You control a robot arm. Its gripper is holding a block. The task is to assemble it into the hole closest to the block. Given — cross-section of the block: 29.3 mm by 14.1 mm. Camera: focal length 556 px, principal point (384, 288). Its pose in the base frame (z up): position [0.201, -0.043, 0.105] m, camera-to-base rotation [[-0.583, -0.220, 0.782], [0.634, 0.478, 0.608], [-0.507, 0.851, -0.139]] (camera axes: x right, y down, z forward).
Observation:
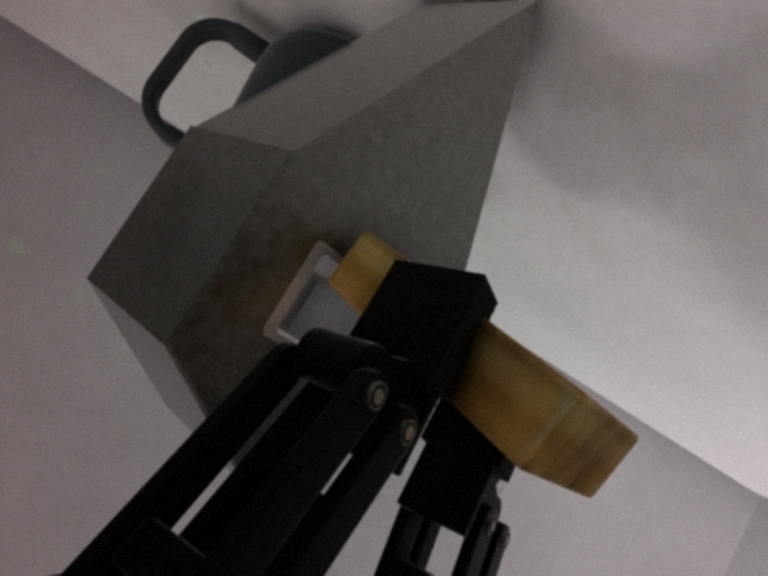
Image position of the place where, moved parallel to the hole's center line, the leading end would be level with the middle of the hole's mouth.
(368, 275)

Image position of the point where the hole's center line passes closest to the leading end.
(362, 331)

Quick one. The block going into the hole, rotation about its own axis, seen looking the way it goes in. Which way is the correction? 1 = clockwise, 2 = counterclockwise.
1

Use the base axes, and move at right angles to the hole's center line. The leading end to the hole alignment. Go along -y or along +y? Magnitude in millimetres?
+y, 1.9 mm

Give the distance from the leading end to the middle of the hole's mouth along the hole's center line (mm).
5.6 mm

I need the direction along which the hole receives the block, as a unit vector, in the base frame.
[0.98, -0.18, 0.00]

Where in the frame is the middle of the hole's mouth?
(346, 322)

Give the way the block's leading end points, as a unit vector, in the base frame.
[0.97, -0.12, -0.22]

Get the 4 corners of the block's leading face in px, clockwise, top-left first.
(364, 227), (436, 283), (402, 328), (324, 280)

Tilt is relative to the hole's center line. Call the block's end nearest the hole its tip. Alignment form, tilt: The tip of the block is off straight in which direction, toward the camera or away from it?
The tip is off straight by 5° away from the camera.

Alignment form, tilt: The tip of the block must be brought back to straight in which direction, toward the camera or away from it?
The tip must be brought back 5° toward the camera.

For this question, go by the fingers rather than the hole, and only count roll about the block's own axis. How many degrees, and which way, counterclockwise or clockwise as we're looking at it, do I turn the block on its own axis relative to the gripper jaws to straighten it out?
16 degrees clockwise

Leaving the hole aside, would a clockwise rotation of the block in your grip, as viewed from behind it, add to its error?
No

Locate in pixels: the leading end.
(384, 282)

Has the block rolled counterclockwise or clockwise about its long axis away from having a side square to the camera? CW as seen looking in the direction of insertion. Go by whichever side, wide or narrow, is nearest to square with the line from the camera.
Counterclockwise

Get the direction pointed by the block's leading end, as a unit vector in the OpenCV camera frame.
[-0.53, -0.46, 0.71]
